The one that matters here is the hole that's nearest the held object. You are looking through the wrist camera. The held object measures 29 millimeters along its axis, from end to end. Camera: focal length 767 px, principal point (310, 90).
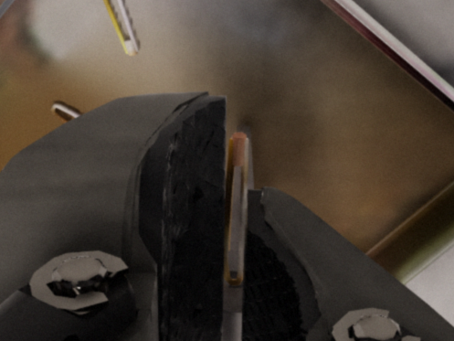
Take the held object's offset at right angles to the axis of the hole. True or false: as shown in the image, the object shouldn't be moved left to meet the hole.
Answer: True

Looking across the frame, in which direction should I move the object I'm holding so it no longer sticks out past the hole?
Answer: To the right.

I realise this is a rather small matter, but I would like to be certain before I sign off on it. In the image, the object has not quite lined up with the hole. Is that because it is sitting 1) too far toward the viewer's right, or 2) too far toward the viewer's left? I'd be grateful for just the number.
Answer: 2

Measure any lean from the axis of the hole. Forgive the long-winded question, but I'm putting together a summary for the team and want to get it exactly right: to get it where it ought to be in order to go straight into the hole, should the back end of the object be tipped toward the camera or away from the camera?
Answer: Toward

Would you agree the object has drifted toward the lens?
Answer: Yes
